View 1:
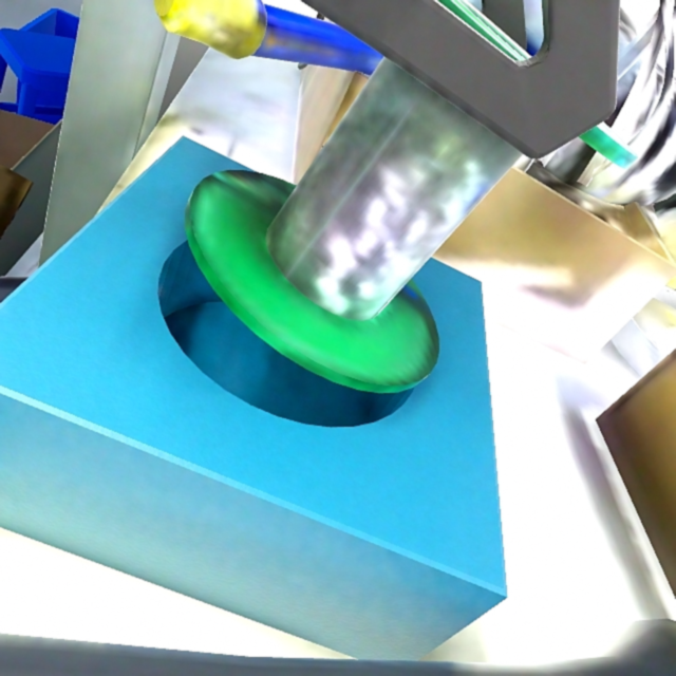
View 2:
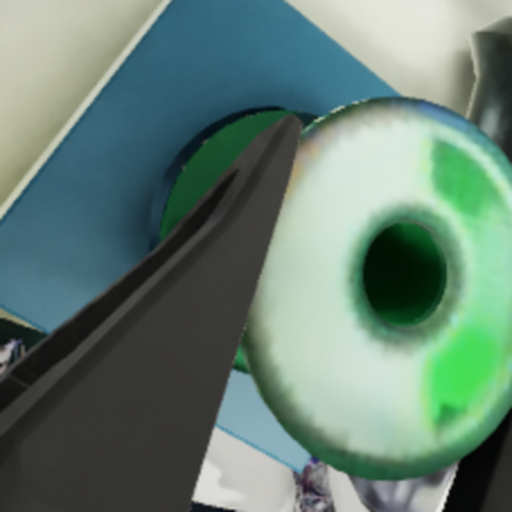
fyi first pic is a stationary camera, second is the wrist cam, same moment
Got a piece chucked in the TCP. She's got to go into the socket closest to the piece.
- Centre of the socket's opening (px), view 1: [298, 314]
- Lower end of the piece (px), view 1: [320, 275]
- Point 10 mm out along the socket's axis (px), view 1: [310, 289]
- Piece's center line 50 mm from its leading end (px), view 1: [437, 126]
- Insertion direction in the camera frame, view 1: [-0.41, 0.68, 0.61]
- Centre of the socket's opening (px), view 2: [267, 222]
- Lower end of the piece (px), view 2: [284, 235]
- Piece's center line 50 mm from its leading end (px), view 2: [358, 258]
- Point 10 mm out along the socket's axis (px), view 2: [276, 231]
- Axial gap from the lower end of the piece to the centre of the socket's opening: 16 mm
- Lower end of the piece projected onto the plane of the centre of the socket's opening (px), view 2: [269, 222]
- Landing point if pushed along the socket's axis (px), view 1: [299, 316]
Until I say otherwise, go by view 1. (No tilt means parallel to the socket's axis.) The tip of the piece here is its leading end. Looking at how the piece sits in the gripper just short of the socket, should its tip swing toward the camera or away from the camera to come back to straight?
Its tip should swing 4° away from the camera.
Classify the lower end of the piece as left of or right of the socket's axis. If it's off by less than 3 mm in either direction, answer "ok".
ok
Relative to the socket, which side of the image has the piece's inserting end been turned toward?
Left
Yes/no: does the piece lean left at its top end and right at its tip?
no
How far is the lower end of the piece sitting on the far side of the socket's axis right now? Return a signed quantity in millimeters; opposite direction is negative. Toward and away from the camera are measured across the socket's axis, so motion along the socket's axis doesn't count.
0
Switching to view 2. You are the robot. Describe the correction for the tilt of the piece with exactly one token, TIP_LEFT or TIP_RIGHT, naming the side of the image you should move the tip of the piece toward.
TIP_RIGHT
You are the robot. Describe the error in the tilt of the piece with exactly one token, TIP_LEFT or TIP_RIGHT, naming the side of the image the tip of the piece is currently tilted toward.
TIP_LEFT
